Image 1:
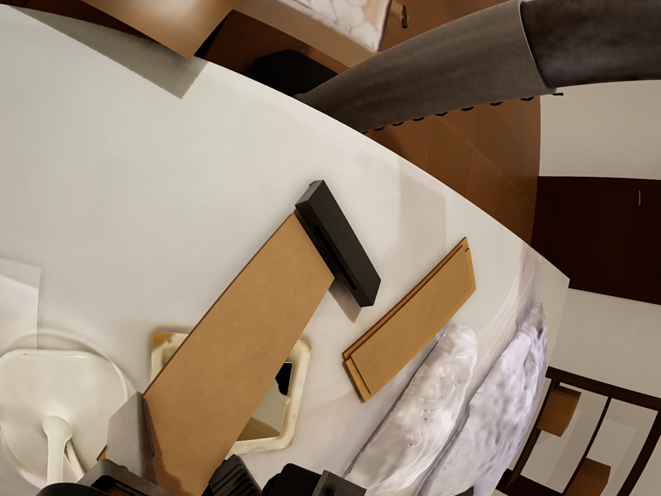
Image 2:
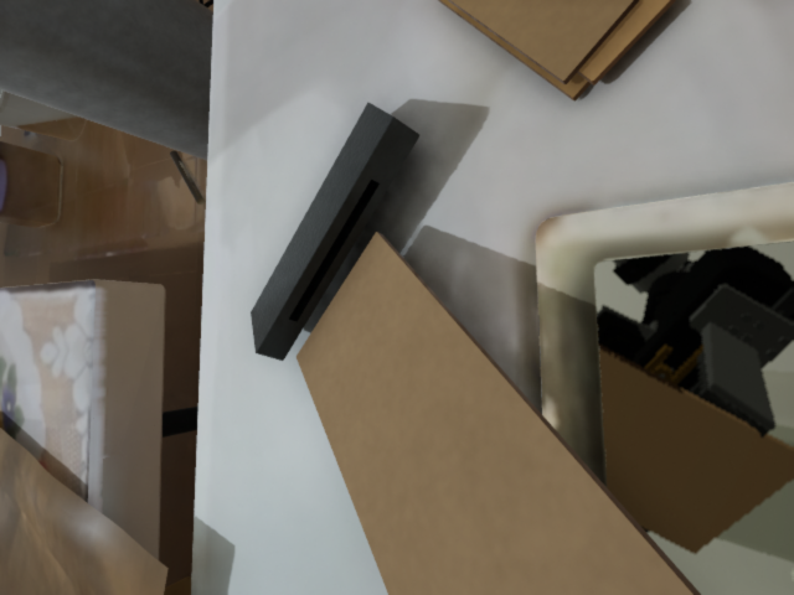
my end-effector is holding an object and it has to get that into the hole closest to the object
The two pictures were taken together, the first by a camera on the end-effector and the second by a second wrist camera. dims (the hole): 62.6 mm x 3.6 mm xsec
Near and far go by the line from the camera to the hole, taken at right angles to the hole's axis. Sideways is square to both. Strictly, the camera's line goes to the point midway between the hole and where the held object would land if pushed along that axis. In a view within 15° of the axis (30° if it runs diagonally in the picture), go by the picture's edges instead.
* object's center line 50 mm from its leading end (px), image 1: (278, 296)
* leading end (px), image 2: (337, 297)
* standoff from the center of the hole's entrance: 0.7 mm
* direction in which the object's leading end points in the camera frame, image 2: [-0.41, -0.54, 0.74]
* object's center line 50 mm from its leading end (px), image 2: (387, 384)
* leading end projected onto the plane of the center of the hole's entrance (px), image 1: (314, 246)
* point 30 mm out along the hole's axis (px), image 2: (351, 294)
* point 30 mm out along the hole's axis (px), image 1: (322, 288)
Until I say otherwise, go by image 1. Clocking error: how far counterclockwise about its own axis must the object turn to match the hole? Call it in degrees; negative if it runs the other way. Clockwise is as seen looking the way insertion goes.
1
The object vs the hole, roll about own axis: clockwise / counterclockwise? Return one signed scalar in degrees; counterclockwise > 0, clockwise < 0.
-1
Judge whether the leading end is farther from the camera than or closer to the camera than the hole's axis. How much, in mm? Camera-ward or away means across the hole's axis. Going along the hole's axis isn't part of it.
closer, 0.8 mm
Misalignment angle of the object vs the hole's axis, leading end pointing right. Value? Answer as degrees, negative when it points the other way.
4
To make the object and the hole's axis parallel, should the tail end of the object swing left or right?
right
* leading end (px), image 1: (313, 247)
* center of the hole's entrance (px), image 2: (331, 254)
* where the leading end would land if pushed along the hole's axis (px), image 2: (336, 297)
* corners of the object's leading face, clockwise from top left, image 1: (290, 213), (293, 212), (334, 277), (331, 278)
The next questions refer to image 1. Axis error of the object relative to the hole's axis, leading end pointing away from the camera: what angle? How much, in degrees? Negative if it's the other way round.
-5
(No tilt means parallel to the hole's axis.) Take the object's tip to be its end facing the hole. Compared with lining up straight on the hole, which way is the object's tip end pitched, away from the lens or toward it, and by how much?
Toward the lens, 5°
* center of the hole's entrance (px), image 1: (336, 259)
